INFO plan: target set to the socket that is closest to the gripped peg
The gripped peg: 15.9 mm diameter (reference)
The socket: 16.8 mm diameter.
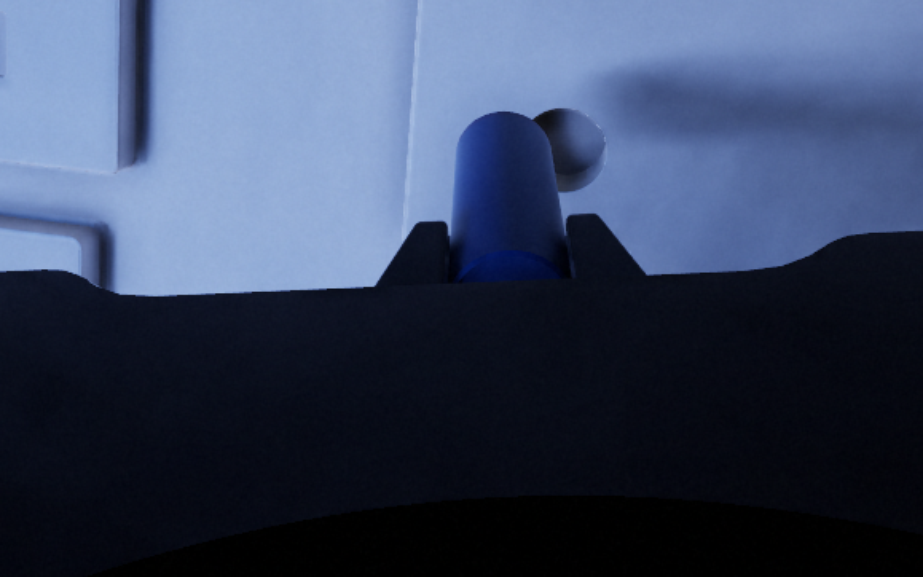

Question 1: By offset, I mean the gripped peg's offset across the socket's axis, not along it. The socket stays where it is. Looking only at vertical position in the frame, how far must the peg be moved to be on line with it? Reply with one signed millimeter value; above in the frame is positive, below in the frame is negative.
-6.2 mm
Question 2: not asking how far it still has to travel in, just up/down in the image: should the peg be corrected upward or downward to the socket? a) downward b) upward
a
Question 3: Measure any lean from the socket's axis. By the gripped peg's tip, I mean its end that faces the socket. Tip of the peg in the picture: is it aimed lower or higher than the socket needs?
higher
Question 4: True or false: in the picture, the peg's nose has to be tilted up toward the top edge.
False
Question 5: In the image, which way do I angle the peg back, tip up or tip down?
Tip down
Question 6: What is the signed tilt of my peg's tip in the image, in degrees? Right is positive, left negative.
-7°
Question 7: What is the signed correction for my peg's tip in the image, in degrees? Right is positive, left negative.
7°
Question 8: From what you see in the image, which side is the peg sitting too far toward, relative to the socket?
The left
